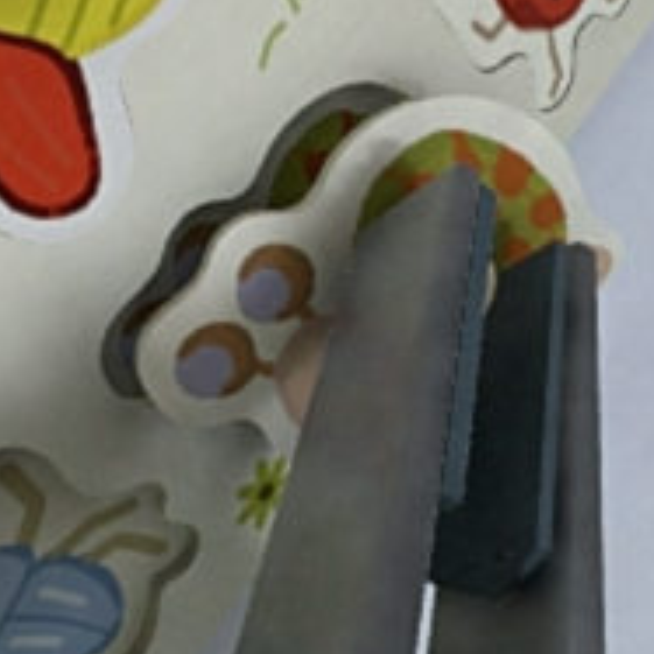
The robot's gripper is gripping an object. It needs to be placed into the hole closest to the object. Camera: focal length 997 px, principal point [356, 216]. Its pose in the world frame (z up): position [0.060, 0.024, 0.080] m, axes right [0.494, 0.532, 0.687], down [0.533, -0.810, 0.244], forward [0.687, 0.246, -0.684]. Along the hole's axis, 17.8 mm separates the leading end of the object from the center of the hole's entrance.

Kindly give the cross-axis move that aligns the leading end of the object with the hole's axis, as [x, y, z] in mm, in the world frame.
[0.8, -1.0, 0.0]

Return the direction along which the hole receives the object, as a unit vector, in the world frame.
[0.00, 0.00, -1.00]

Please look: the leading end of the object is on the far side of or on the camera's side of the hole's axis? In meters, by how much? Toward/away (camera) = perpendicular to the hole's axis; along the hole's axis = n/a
camera's side, 0.0005 m

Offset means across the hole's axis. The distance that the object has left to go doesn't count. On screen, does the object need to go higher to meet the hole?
No

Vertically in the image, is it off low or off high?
High

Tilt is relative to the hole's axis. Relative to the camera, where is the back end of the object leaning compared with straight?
Toward the camera

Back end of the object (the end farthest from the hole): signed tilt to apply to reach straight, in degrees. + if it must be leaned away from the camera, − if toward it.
24.5°

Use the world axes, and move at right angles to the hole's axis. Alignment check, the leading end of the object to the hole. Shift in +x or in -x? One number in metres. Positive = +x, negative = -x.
0.0008

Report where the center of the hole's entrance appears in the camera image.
[310, 271]

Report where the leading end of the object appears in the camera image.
[390, 297]

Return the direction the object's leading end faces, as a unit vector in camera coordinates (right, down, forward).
[-0.34, -0.15, 0.93]

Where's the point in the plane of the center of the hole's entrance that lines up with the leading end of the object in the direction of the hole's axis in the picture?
[310, 264]

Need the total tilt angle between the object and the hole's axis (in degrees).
24.8 degrees
